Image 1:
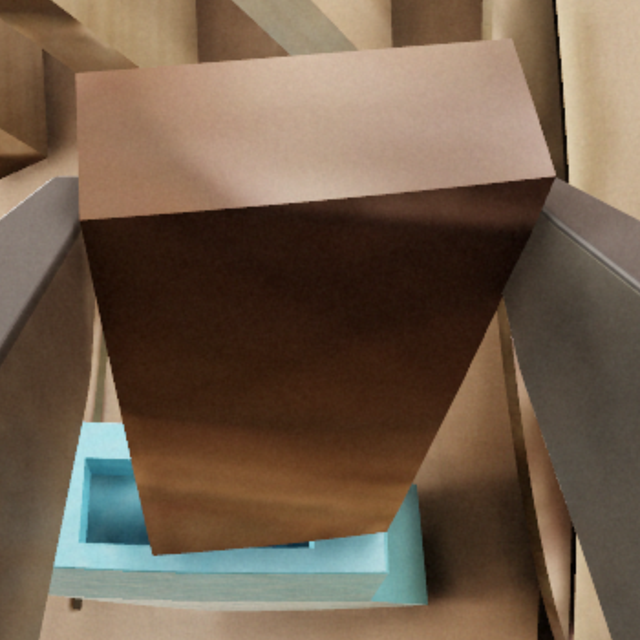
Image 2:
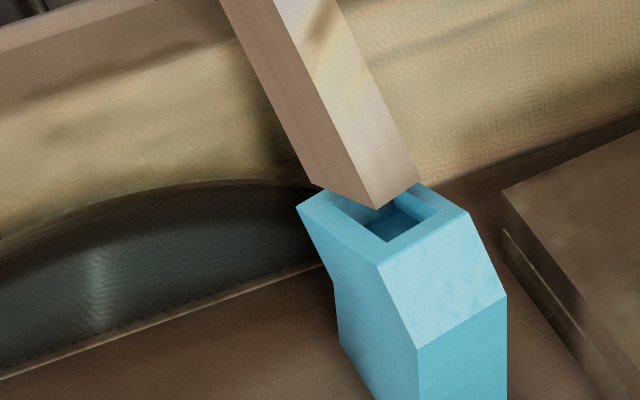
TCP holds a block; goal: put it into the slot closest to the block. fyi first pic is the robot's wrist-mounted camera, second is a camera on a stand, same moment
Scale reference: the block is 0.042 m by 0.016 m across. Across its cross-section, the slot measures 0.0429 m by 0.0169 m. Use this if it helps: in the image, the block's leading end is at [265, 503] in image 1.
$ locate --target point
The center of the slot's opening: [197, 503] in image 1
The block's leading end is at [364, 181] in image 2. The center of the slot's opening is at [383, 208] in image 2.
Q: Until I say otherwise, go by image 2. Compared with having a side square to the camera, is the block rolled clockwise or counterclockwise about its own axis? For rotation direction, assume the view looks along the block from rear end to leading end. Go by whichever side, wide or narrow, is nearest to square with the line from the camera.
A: Counterclockwise
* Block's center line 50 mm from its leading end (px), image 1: [278, 404]
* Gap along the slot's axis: 0.48 cm
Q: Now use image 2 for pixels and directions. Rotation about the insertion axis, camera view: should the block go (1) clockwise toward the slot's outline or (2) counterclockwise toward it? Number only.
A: 1
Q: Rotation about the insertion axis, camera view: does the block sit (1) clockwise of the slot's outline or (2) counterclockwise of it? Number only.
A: 2
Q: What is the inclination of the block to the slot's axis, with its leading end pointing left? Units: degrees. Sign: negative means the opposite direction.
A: -1
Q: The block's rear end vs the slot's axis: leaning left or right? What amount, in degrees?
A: Left, 1°
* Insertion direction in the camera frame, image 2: [0.41, 0.83, 0.38]
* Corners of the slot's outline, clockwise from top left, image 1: [84, 457], [312, 462], [313, 547], [78, 542]
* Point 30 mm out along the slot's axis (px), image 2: [340, 118]
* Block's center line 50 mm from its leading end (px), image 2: [291, 31]
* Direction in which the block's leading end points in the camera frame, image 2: [0.42, 0.83, 0.38]
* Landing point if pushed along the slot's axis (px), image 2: [371, 195]
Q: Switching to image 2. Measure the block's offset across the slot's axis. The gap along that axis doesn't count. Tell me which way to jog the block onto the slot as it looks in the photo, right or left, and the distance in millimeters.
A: Right, 1.6 millimeters
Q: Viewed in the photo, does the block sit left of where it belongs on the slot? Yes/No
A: Yes
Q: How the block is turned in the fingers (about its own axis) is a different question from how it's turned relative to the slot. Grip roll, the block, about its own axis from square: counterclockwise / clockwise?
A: Counterclockwise
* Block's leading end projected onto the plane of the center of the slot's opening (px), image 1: [264, 510]
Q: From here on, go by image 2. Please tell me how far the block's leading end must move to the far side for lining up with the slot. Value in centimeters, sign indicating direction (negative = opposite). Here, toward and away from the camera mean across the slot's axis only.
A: -1.24
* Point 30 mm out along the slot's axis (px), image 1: [194, 453]
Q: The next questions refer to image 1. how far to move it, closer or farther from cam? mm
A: farther, 1.0 mm
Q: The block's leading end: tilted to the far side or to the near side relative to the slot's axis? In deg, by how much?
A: Near side, 1°
